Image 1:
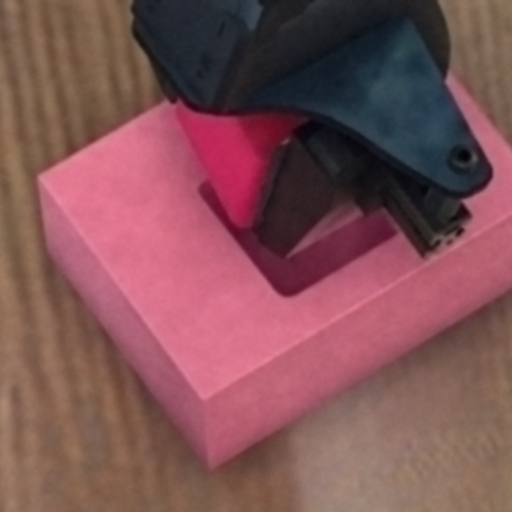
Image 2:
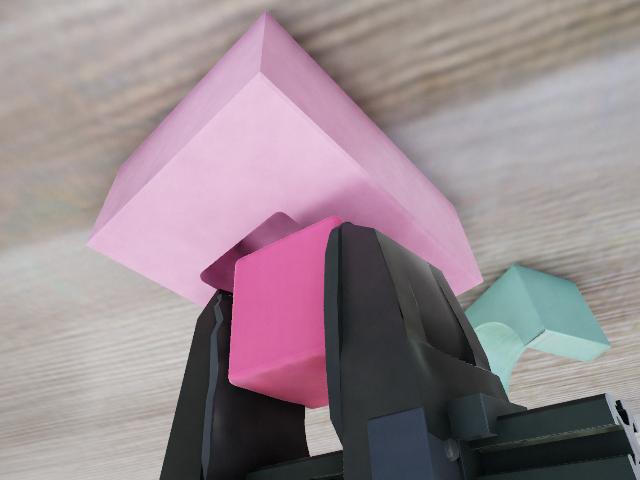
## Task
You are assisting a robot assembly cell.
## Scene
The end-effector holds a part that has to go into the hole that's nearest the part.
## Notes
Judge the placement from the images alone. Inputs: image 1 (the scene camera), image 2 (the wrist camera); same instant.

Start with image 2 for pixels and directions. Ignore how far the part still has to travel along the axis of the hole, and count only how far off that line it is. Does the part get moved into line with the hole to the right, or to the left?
left

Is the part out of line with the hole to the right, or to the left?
right

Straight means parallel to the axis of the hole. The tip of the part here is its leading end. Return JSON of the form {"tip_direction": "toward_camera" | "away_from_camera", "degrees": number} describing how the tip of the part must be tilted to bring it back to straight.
{"tip_direction": "away_from_camera", "degrees": 12}

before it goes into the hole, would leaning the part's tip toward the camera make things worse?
yes

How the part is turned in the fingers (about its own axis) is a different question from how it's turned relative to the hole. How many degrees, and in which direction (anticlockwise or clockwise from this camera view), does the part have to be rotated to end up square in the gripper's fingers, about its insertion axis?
10°, anticlockwise

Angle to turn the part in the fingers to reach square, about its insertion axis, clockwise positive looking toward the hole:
-10°

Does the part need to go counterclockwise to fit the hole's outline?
Yes

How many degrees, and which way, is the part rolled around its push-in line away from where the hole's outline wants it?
7° clockwise.

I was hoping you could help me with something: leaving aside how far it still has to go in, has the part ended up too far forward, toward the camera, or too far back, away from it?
forward
